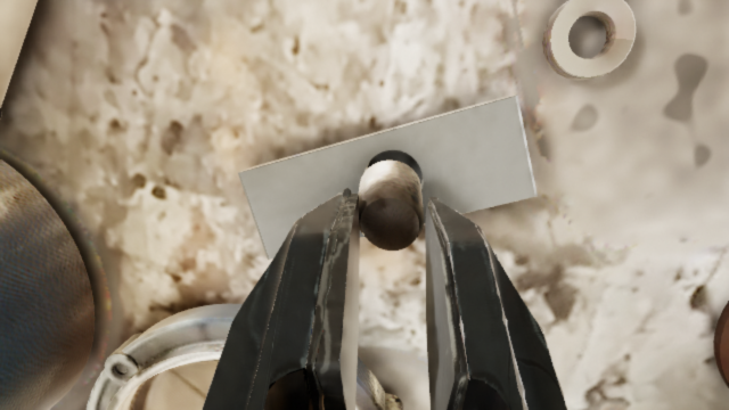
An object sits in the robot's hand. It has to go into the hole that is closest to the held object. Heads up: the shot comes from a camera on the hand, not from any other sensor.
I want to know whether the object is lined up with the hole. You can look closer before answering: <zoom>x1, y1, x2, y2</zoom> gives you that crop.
<zoom>350, 110, 480, 240</zoom>
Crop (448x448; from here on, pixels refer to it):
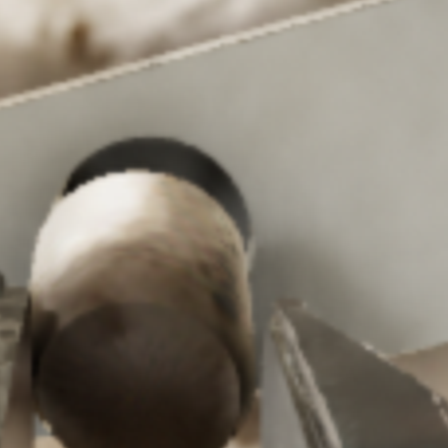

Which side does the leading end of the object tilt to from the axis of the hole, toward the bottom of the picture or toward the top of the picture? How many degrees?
up, 19.2°

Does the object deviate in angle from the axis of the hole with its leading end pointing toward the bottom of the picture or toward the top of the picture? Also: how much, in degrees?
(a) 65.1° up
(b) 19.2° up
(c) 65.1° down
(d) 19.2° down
b

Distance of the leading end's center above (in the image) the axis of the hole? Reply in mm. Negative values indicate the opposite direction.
-0.2

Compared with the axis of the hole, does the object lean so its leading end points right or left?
left
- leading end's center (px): [140, 270]
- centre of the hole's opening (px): [150, 246]
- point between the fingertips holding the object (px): [139, 316]
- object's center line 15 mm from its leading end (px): [136, 381]
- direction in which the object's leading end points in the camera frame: [0.07, -0.54, 0.84]

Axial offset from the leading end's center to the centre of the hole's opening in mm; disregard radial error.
Hard to tell when looking along the axis: about 4 to 17 mm. A look from the side would help.
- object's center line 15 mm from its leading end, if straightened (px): [129, 314]
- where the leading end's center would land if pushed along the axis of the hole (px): [145, 249]
